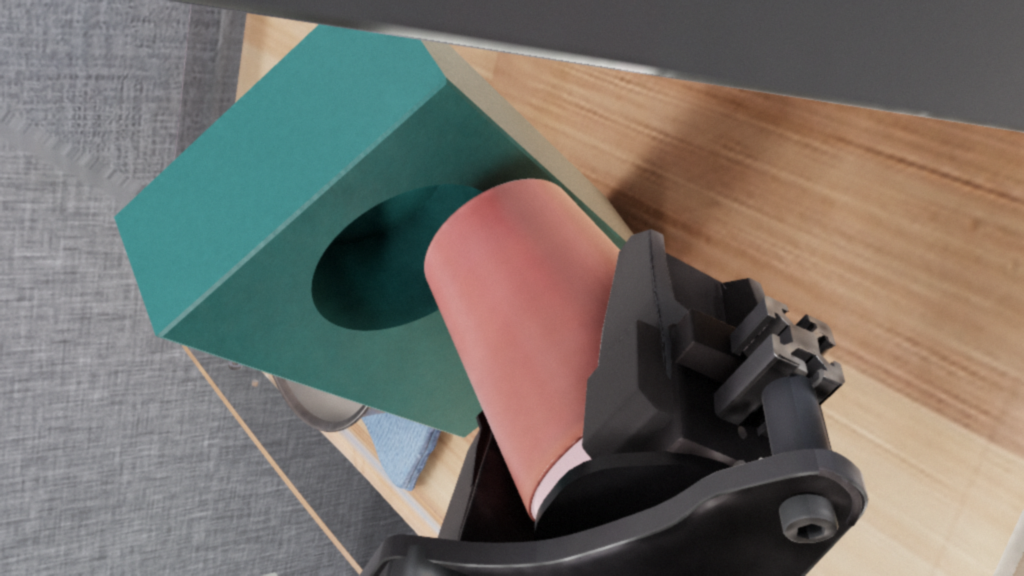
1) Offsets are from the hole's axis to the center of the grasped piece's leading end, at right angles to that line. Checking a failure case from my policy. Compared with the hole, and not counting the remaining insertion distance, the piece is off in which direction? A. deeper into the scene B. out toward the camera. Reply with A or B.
B
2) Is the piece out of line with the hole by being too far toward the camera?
Yes
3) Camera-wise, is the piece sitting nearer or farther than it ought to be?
nearer
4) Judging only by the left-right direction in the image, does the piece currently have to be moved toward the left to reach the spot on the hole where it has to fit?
Yes
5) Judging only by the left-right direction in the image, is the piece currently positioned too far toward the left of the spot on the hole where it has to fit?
No
